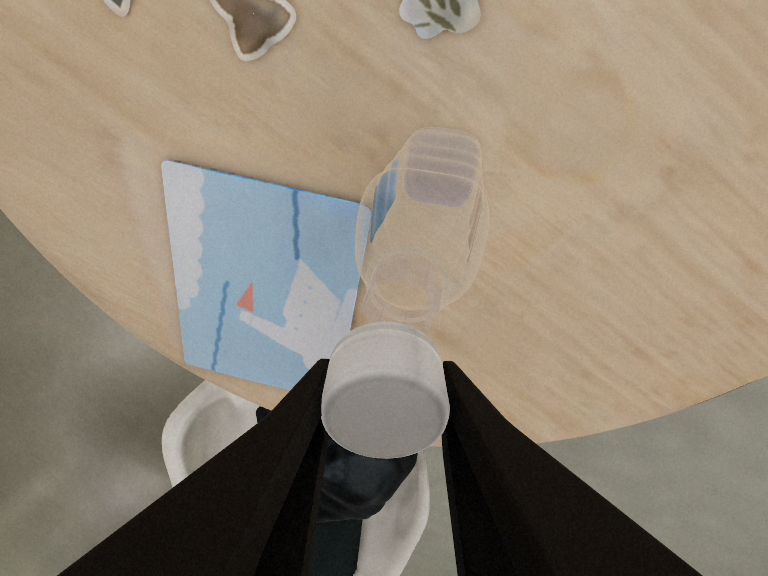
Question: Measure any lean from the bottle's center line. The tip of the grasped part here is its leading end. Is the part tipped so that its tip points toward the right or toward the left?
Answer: Its tip points toward the left.

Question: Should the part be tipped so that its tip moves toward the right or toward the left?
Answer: Its tip should move toward the right.

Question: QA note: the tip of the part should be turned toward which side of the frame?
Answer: Right

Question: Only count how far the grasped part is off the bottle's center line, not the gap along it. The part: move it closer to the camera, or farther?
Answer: Closer

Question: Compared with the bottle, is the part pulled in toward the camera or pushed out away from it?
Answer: Pushed out
